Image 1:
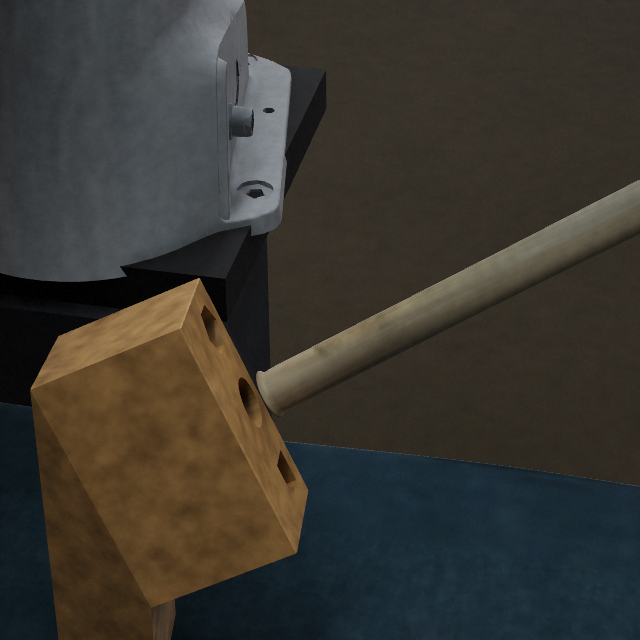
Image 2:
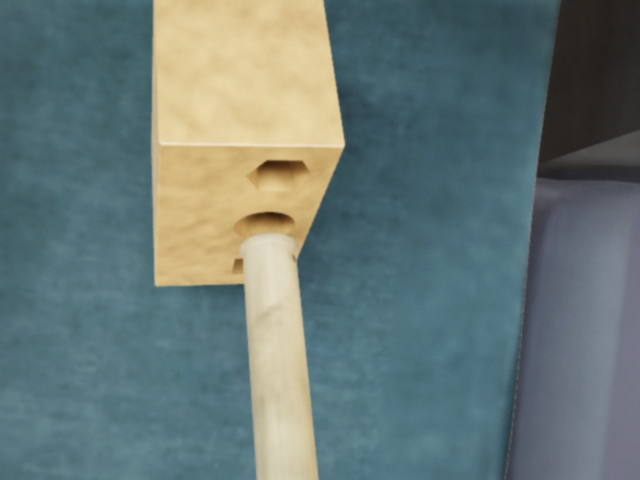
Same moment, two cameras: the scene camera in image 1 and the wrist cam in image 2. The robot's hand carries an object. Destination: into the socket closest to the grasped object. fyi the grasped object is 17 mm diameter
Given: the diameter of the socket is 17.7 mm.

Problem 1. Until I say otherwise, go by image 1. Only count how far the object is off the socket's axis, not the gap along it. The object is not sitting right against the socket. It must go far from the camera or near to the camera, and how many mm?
Near to the camera, by 0.6 mm.
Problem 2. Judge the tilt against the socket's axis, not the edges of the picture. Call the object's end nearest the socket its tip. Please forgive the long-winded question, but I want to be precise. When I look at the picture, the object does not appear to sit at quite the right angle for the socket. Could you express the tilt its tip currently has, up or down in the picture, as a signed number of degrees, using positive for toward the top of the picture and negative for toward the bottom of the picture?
-4.8°
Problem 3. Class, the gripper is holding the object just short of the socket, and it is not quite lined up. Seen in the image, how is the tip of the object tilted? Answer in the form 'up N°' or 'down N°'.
down 4.8°
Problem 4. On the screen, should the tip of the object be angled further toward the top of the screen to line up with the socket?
Yes
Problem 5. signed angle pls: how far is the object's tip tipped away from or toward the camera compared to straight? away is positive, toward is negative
+3.8°
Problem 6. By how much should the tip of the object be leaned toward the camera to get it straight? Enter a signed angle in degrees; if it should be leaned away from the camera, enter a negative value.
3.8°
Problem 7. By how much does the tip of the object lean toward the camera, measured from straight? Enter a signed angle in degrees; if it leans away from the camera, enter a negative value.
-3.8°
